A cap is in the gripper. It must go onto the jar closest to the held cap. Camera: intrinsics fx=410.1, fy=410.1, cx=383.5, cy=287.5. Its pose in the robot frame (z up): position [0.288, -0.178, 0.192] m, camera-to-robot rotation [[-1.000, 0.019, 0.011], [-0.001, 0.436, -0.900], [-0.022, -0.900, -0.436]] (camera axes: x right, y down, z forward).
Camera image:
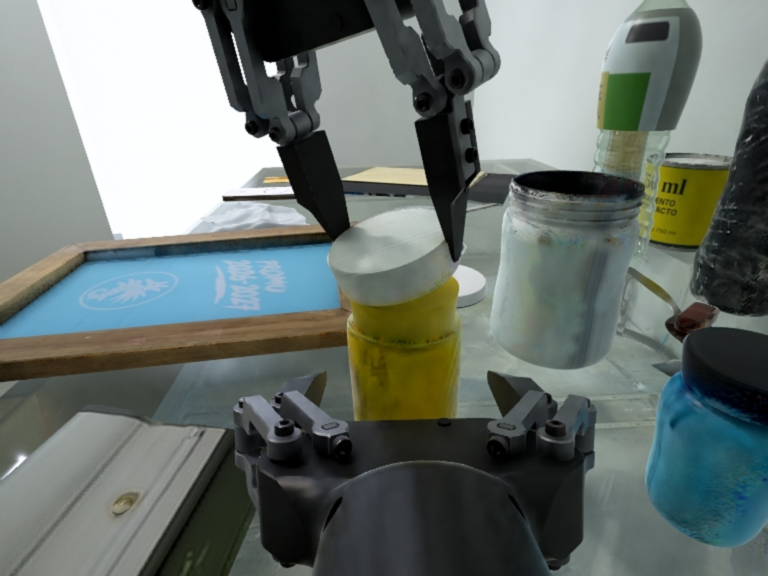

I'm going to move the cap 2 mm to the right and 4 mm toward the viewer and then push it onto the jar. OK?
No. That move goes the wrong way. Tilt the cap's tail end 15° to the right and 9° away from the viewer, pivoting on its lower end. Shift the cap 2 mm to the right and 4 mm away from the viewer. Then push it straight on.
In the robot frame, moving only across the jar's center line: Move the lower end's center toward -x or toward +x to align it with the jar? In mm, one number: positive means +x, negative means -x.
-2
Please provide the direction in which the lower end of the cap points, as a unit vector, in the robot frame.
[-0.27, -0.14, -0.95]
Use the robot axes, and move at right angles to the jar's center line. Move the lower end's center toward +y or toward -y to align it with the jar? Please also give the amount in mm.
-y, 4 mm
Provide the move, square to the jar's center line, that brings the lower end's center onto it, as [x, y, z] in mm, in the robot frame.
[-2.0, -3.9, 0.0]
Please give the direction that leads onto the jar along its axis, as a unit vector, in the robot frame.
[0.00, 0.00, -1.00]
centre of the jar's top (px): (403, 285)
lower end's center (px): (399, 267)
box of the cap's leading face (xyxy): [341, 234, 460, 306]
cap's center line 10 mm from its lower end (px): (393, 248)
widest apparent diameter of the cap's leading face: 124 px
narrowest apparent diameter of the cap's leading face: 63 px
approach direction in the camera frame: [0.02, 0.90, 0.44]
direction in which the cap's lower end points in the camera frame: [0.29, 0.79, 0.54]
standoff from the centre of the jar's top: 11 mm
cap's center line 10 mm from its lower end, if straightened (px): (399, 246)
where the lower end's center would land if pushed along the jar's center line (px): (399, 288)
